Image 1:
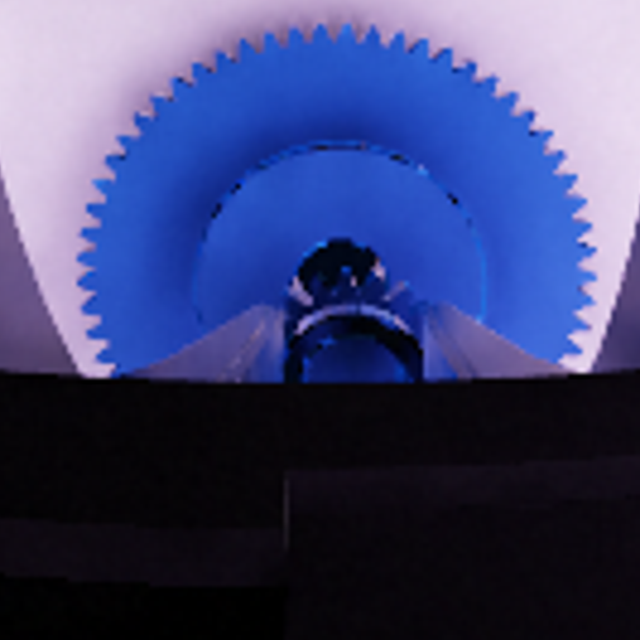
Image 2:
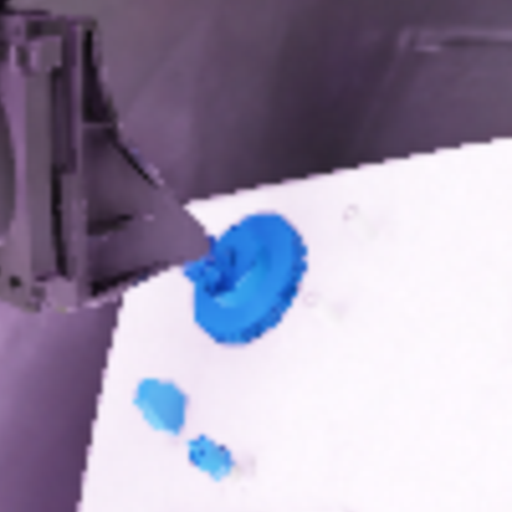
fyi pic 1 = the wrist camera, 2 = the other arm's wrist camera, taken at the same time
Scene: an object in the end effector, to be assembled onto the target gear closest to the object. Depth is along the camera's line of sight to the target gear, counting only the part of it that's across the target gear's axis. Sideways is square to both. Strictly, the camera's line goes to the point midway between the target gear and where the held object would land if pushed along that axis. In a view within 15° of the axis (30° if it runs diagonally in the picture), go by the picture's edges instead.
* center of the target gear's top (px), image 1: (340, 285)
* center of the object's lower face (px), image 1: (350, 362)
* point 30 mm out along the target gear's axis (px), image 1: (348, 323)
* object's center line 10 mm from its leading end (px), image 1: (352, 373)
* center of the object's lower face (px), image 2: (211, 268)
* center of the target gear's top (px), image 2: (228, 259)
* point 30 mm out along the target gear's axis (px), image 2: (188, 222)
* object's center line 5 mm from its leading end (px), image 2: (204, 261)
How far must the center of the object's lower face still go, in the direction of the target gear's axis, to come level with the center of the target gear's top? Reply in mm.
Hard to tell from this far: roughly 0 to 39 mm. A closer look would help.
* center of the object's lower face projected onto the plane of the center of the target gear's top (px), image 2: (220, 276)
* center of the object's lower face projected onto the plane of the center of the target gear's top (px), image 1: (348, 352)
